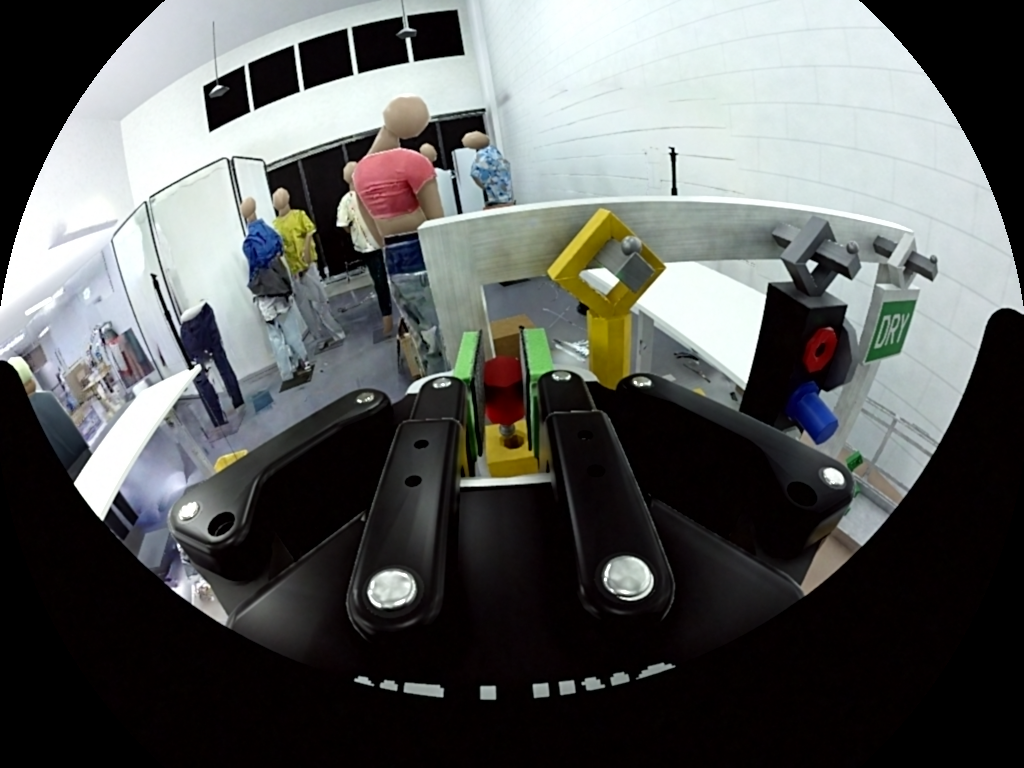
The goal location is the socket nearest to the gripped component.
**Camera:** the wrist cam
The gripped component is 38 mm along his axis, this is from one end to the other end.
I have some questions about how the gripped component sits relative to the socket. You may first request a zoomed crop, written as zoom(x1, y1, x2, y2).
zoom(450, 380, 550, 480)
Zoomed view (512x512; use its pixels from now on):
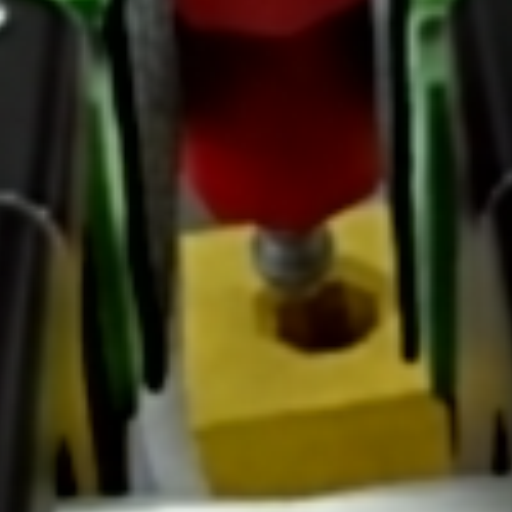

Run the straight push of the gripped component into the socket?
Not yet. Tilt the gripped component's back end 4 deg left and 11 deg away from the camera, pivoting on its bottom. Shift the gripped component 2.0 mm right. Then push it straight in.

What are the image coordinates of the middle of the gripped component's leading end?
(296, 285)

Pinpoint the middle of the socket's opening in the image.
(323, 304)

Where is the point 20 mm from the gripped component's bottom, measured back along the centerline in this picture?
(282, 126)

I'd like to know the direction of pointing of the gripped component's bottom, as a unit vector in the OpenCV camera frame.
[0.05, 0.71, 0.71]

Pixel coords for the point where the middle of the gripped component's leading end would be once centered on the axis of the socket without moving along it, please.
(319, 280)

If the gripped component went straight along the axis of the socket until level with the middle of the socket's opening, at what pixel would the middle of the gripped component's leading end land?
(301, 309)

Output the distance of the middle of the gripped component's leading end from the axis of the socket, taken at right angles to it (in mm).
2.0
